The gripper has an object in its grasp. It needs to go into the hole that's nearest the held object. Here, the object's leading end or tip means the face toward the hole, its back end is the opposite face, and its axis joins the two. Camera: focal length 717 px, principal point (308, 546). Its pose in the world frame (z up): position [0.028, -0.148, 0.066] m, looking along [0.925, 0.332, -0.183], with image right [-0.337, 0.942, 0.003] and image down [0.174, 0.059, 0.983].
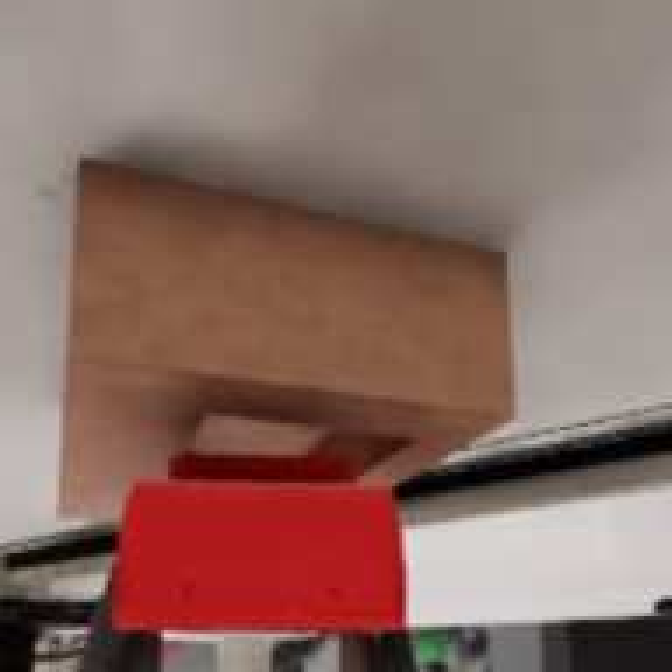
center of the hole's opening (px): (261, 480)
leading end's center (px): (262, 476)
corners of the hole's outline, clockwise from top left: (207, 414), (417, 439), (294, 519), (150, 509)
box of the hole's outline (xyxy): [150, 414, 417, 519]
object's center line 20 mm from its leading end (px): (261, 605)
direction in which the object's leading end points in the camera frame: [0.00, -0.99, 0.13]
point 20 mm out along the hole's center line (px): (260, 582)
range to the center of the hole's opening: 14.0 cm
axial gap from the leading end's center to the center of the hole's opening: 7.1 mm
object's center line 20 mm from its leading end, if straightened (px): (261, 604)

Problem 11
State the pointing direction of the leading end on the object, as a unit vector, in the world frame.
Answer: [-0.06, -0.01, -1.00]

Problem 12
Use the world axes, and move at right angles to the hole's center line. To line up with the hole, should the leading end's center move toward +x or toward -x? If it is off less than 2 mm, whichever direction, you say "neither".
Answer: +x

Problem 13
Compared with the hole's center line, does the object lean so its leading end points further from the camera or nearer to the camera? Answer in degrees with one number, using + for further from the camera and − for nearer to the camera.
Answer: -3

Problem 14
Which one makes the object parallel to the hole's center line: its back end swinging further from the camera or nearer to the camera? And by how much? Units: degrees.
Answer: nearer, 3°

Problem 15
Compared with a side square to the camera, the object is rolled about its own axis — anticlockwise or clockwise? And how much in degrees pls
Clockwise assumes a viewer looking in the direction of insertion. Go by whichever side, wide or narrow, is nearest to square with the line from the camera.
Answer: 0°

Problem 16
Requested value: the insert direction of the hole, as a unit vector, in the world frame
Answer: [0.00, 0.00, -1.00]

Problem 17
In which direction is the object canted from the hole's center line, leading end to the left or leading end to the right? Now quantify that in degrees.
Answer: 0°

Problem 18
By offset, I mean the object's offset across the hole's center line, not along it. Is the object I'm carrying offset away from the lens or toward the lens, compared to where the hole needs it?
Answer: It's offset toward the lens.

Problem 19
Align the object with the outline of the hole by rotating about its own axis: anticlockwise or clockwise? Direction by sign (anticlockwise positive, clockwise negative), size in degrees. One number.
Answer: -16
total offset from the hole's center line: 27.5 mm
